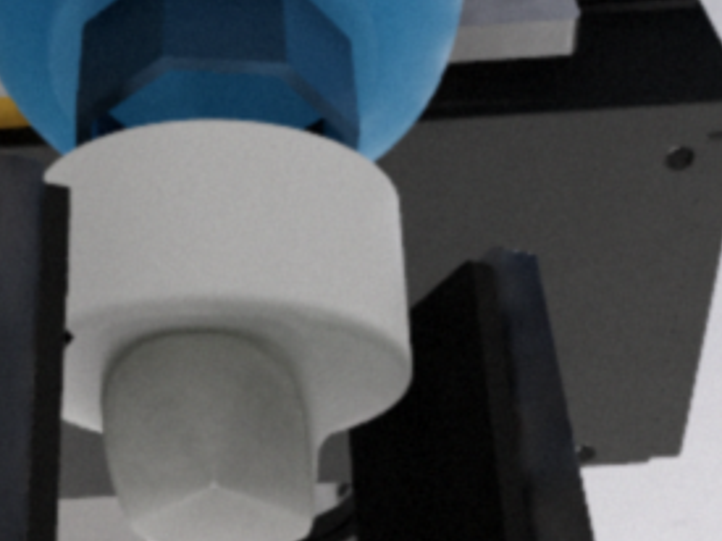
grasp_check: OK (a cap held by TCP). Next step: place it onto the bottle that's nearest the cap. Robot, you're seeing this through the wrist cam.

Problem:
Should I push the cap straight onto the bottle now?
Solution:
No. Swing the cap's rear end 16° closer to the camera, pivoting on its leading end. Then guide it straight on.
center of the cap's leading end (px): (217, 214)
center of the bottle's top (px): (215, 166)
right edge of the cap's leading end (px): (397, 216)
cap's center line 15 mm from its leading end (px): (215, 376)
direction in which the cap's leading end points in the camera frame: [-0.01, -0.92, 0.40]
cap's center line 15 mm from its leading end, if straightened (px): (219, 351)
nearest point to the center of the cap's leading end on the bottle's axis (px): (216, 214)
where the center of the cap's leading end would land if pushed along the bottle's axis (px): (217, 167)
